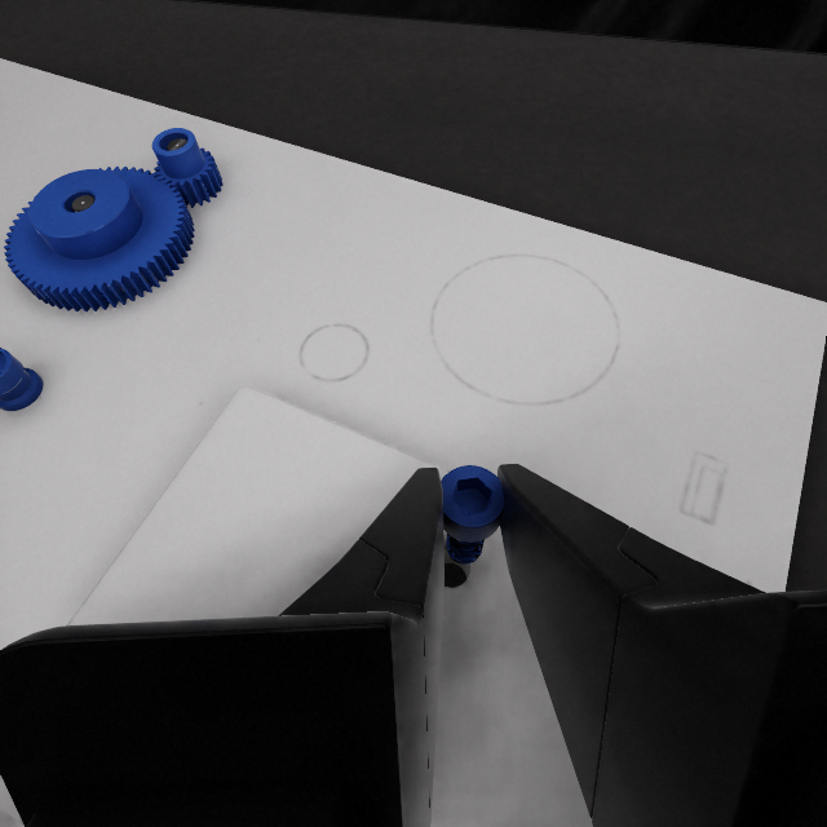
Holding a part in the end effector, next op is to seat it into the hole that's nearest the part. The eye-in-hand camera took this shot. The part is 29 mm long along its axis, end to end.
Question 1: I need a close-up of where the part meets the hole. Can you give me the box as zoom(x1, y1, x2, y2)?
zoom(370, 430, 520, 580)
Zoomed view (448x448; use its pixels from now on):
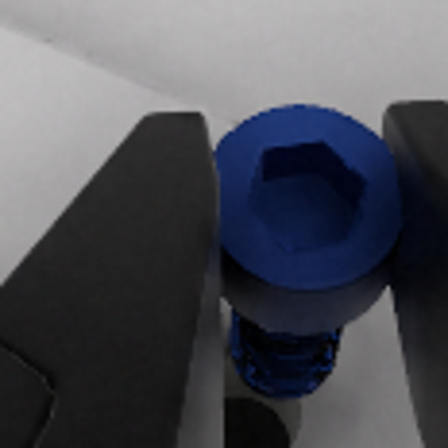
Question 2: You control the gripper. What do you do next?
Tilt the part's top 4° down in the image, pivoting on its bottom. Move the part 3.0 mm left and 3.6 mm down in the image. Then push it straight in.
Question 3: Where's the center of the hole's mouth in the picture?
(243, 410)
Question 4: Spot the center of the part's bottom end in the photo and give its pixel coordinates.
(282, 347)
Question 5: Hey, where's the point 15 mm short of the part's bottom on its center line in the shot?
(293, 273)
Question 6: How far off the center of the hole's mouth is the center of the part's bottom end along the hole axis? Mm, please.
Unclear from nearly end-on: roughly 3 to 18 mm. A side view would settle it.
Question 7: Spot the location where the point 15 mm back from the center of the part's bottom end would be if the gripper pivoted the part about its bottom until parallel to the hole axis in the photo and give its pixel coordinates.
(291, 289)
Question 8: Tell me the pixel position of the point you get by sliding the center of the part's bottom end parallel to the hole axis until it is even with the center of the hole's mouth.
(279, 365)
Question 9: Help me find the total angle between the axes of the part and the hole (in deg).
4
